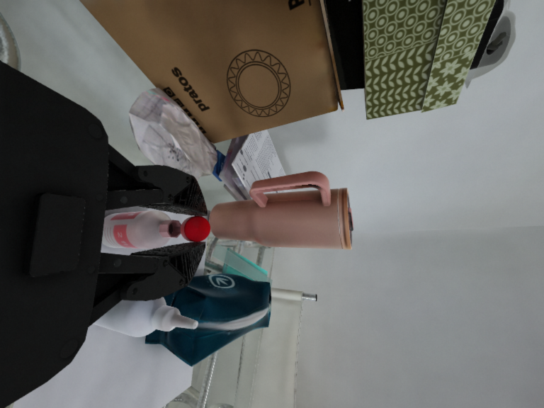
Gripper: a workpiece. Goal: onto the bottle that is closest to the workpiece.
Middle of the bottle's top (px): (175, 228)
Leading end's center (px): (193, 229)
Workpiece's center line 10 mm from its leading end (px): (196, 228)
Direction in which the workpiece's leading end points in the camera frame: [-0.59, 0.11, 0.80]
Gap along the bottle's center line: 27 mm
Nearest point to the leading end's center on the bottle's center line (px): (195, 228)
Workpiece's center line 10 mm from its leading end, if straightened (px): (201, 228)
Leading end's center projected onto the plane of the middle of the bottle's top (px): (173, 229)
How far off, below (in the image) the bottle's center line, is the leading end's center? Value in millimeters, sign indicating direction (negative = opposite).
+1
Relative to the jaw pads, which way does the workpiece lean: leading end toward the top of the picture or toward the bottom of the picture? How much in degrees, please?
Down, 2 degrees
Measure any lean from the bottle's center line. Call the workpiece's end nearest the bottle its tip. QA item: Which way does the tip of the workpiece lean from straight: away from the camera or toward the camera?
The tip leans 29° away from the camera.
